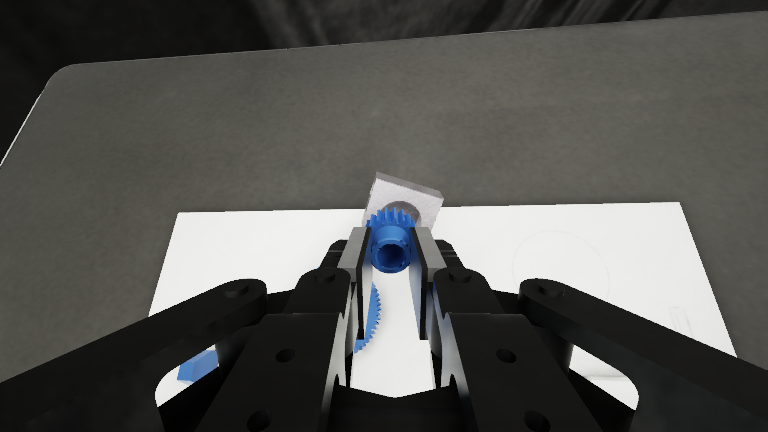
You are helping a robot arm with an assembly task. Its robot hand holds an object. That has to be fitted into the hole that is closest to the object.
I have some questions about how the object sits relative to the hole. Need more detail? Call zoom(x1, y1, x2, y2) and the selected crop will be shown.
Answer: zoom(330, 130, 460, 260)
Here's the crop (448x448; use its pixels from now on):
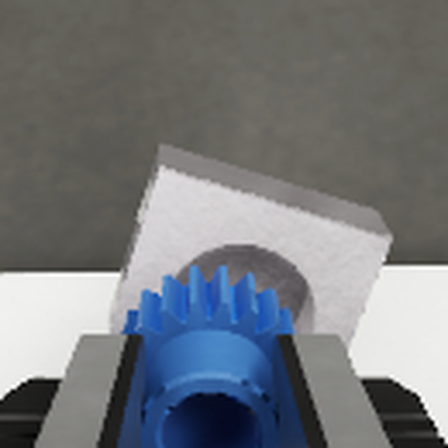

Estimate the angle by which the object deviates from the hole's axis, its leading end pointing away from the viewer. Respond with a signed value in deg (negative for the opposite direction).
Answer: -4

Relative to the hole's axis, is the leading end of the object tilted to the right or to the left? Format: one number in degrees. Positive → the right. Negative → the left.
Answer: 1

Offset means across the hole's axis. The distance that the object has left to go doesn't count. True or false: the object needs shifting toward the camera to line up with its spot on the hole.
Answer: False

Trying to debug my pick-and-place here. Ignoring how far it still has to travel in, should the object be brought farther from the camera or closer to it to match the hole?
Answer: Farther
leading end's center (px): [208, 347]
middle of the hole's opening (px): [238, 317]
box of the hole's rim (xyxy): [162, 244, 315, 385]
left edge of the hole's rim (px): [162, 323]
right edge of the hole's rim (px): [315, 310]
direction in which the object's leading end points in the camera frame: [0.01, -0.42, 0.91]
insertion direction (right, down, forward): [0.00, -0.36, 0.93]
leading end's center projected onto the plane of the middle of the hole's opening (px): [205, 272]
